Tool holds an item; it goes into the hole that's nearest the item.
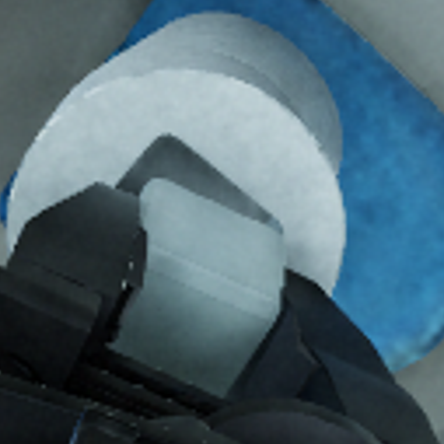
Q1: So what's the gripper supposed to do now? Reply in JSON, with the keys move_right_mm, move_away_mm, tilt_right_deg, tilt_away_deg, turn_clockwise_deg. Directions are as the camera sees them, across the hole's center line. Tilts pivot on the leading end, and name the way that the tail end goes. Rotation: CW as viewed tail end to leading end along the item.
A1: {"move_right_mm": -2.4, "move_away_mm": -2.6, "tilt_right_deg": 6, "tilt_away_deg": -11, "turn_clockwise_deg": 15}
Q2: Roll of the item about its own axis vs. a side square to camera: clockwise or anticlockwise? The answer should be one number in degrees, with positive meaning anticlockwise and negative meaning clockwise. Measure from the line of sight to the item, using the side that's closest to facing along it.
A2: -15
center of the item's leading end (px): (190, 260)
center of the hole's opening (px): (175, 240)
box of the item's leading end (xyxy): [96, 169, 289, 342]
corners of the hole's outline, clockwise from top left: (165, 126), (291, 230), (185, 345), (60, 250)
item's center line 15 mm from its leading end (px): (180, 309)
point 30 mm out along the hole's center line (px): (174, 308)
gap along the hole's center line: 2.6 mm
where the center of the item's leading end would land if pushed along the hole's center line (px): (190, 255)
